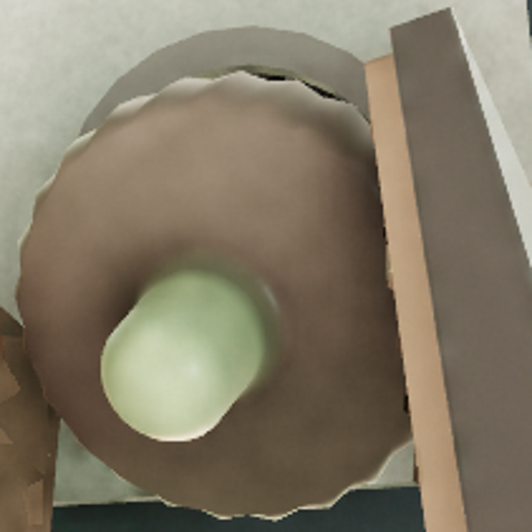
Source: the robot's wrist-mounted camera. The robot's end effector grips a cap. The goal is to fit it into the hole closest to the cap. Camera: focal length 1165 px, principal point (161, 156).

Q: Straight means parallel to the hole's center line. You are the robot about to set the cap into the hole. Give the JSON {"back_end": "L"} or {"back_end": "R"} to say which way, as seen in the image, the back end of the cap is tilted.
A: {"back_end": "L"}
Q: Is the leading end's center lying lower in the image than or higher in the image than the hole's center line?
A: Lower
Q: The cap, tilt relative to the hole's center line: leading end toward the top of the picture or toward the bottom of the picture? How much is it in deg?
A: Up, 11°
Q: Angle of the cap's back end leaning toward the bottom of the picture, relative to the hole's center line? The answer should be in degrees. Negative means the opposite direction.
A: 11
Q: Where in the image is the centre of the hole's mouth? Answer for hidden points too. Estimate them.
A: (247, 220)
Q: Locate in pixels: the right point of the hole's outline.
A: (406, 221)
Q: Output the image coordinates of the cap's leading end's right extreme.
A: (464, 295)
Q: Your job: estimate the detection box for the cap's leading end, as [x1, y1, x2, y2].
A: [50, 69, 464, 477]
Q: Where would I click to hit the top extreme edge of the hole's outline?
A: (247, 64)
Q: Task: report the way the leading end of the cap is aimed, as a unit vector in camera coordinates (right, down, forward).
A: [0.31, -0.20, 0.93]
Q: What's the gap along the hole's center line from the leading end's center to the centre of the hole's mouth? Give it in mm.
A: Can't tell exactly when looking along the axis: about 33 to 48 mm. A look from the side would settle it.
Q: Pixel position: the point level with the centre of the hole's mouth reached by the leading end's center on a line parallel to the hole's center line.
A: (275, 246)
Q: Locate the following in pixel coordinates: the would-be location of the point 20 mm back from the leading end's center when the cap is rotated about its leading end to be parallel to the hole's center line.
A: (218, 310)
